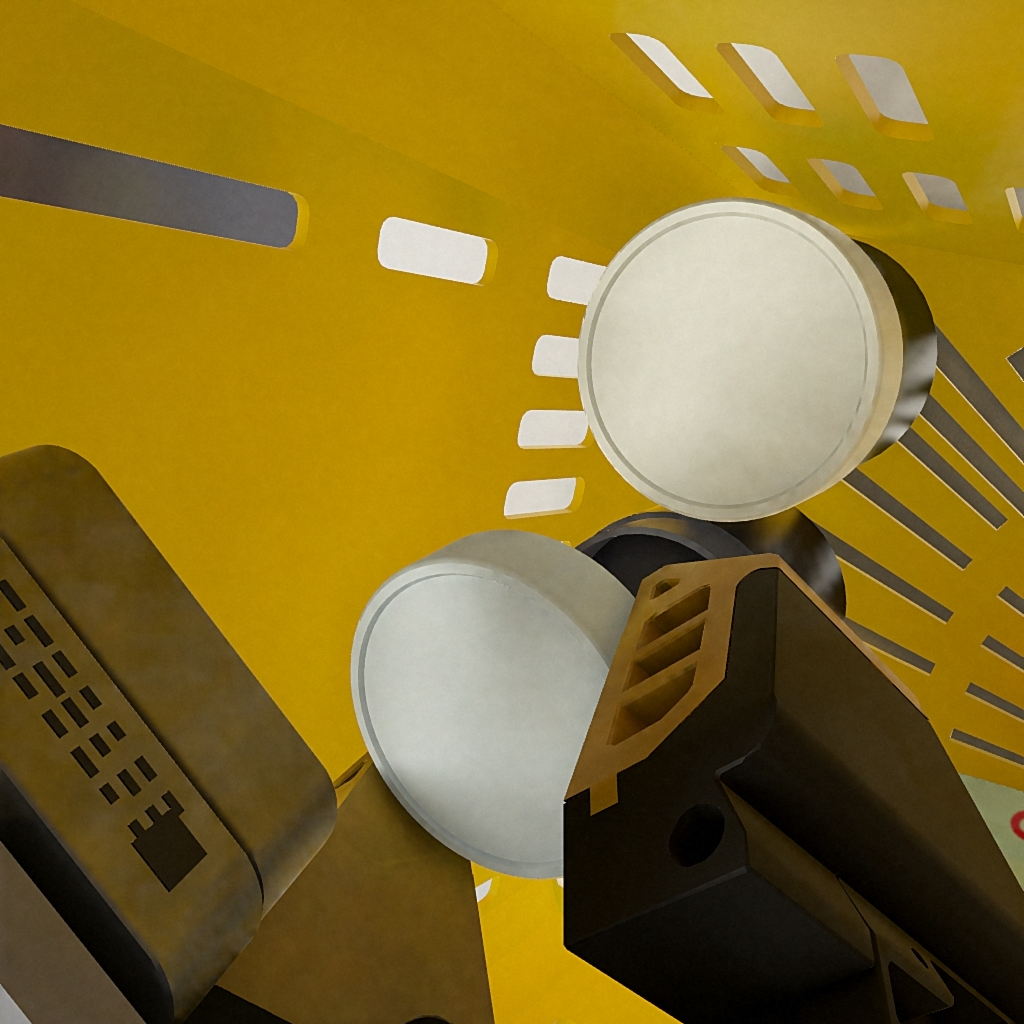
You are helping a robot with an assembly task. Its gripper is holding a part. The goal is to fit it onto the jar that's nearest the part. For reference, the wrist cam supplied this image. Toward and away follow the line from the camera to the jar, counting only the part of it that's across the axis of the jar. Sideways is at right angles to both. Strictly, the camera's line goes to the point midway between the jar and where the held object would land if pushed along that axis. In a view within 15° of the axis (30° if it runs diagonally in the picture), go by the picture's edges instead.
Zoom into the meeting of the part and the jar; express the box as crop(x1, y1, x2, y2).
crop(260, 484, 800, 1024)
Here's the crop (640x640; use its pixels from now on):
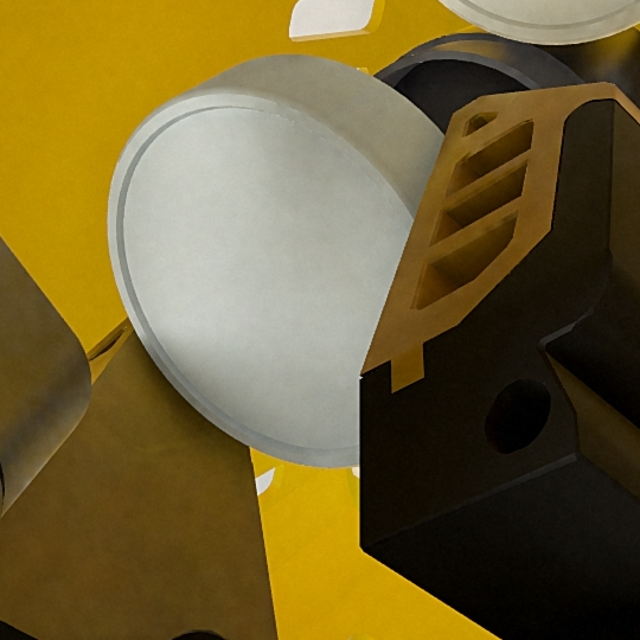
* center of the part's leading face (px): (322, 238)
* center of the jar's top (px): (456, 197)
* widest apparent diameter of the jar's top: 304 px
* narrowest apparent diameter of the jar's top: 259 px
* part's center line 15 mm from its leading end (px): (263, 285)
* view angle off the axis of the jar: 30 deg
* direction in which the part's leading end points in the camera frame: [0.53, -0.28, 0.80]
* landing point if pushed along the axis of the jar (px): (427, 178)
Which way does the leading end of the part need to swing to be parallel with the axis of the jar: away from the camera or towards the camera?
away
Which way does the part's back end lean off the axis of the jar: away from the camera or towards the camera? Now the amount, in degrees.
away, 5 deg
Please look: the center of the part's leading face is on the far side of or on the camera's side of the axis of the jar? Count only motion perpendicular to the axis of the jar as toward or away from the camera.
far side
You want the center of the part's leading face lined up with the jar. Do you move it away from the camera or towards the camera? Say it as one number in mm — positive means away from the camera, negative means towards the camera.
-2.8
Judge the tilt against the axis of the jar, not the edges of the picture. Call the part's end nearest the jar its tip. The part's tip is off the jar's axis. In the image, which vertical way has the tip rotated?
Up
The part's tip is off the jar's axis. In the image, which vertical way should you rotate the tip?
Down
